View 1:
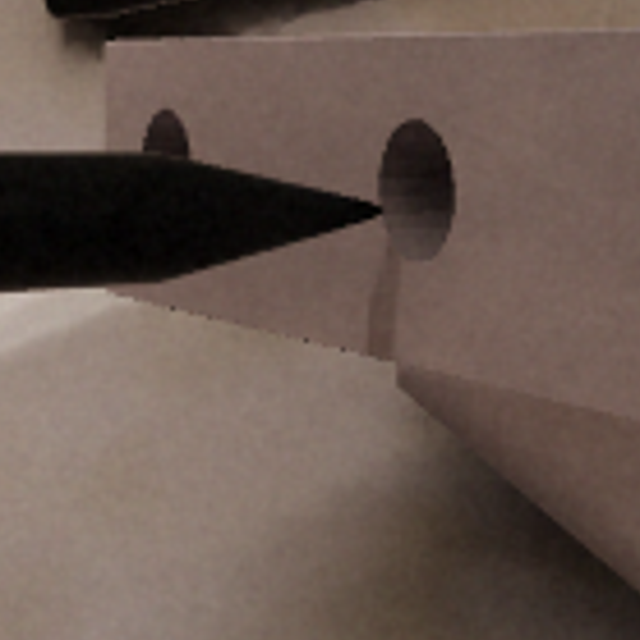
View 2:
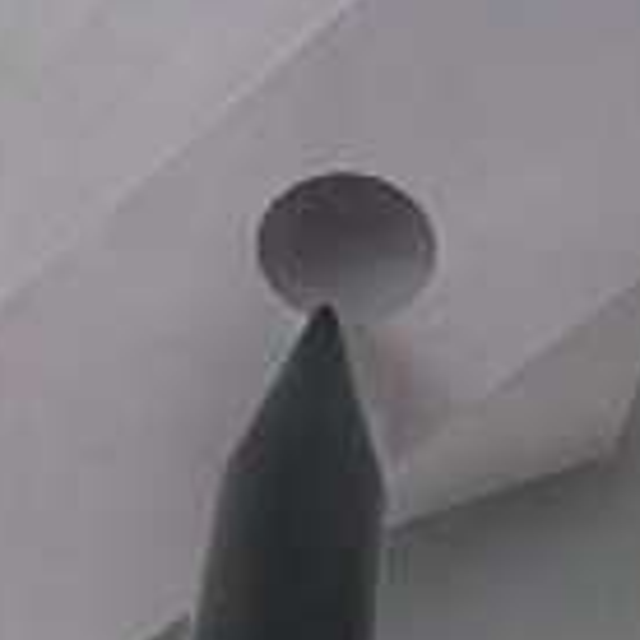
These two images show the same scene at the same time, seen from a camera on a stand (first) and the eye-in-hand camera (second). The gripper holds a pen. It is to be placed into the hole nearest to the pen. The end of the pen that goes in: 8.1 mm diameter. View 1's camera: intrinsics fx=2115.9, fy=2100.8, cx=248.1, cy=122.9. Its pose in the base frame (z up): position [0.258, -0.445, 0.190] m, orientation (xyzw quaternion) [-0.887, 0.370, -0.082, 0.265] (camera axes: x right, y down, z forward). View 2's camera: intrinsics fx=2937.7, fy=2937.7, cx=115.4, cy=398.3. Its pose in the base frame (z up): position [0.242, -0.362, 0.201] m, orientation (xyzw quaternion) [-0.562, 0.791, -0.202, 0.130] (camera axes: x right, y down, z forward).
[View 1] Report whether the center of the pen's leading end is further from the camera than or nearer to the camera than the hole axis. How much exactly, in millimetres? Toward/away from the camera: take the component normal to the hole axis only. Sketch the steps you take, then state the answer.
View 1: leading end at x=383, y=210, hole at x=415, y=191
View 2: leading end at x=326, y=304, hole at x=346, y=249
Let g be the gap along the axis, d the offset away from view 1's camera, and s the offset downward in view 1
s ≈ 1.1 mm
In view 1 it looks 2.1 mm out along the axis: 0.85 g + 0.53 d = 2.1
In view 2 it looks -0.7 mm across the axis (right is positive): -0.58 d + 0.81 s = -0.7
Solving: g = 0.8 mm, d = 2.7 mm
Answer: 2.7 mm further
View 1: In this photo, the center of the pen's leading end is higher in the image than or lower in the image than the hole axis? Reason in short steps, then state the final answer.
Leading end at x=383, y=210, hole at x=415, y=191
Gap along the axis ≈ 0.7 mm
Pushed straight in, it lands at x=393, y=209
Its miss has a component of 17.5 px toward the bottom of the picture
Scale that way ≈ 15.86 px/mm
Offset = 17.5 / 15.86 = 1.1 mm
Answer: lower
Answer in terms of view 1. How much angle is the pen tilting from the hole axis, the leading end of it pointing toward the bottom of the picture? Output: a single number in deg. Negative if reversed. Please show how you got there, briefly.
Leading end at x=383, y=210
20 mm back along its center line: x=90, y=219
If it were straight, that would be at x=90, y=224
The difference has a component of 4.7 px toward the top of the picture
At about 16.92 px/mm, that's 4.7 / 16.92 = 0.3 mm
Its tail end leans asin(0.3 / 20) = 1° that way, so its leading end points toward the bottom of the picture
Answer: 1
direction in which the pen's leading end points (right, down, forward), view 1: [0.89, -0.01, 0.46]
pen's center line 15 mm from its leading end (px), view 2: x=302, y=488
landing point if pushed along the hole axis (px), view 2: x=327, y=295
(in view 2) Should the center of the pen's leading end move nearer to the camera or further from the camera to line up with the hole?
nearer
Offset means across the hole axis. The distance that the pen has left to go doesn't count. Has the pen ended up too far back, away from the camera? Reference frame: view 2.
Yes
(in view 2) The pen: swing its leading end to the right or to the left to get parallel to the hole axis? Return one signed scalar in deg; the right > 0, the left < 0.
-1
